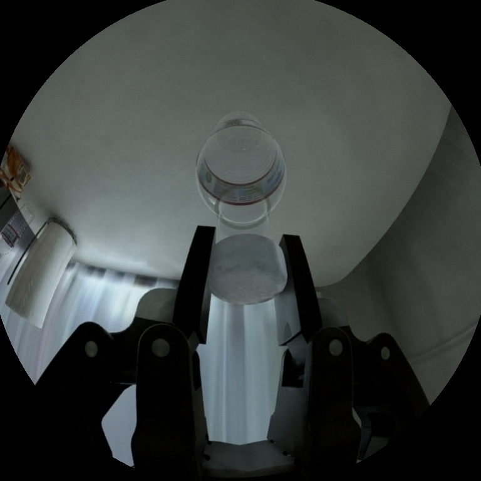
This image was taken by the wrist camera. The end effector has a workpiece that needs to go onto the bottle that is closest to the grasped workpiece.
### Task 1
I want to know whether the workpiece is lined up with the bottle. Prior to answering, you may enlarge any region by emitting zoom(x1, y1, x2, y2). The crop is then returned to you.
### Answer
zoom(170, 170, 330, 330)
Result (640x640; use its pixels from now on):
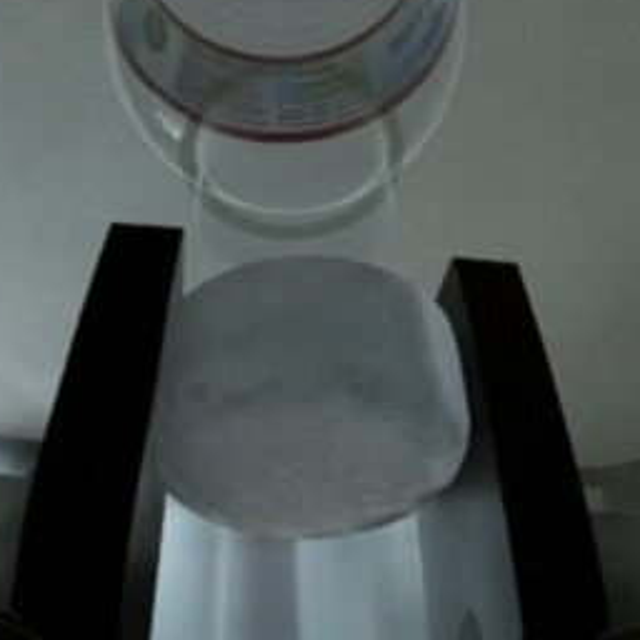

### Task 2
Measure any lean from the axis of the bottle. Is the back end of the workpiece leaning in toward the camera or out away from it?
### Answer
toward

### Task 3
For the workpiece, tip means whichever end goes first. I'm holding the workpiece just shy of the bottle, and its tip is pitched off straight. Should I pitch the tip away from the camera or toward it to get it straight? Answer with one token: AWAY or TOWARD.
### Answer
TOWARD

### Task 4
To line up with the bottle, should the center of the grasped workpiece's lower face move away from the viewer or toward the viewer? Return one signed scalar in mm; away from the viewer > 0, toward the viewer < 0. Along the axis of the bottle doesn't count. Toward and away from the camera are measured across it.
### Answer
-2

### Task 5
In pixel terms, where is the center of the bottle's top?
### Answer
(294, 212)

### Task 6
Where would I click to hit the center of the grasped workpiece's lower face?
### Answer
(305, 368)

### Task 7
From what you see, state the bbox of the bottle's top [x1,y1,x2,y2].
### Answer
[194, 129, 393, 280]

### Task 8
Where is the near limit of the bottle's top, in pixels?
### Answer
(290, 129)

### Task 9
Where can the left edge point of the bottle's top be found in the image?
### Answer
(194, 217)

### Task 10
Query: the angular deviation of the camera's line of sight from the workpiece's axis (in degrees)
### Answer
49

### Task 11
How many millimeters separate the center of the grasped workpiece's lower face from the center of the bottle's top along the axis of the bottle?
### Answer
20 mm

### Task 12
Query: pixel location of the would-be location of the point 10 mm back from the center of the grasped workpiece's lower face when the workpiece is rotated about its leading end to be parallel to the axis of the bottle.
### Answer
(309, 462)

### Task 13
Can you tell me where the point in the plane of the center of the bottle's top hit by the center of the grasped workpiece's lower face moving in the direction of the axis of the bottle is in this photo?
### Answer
(298, 222)

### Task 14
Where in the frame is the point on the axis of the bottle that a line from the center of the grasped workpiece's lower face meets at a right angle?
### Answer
(301, 357)
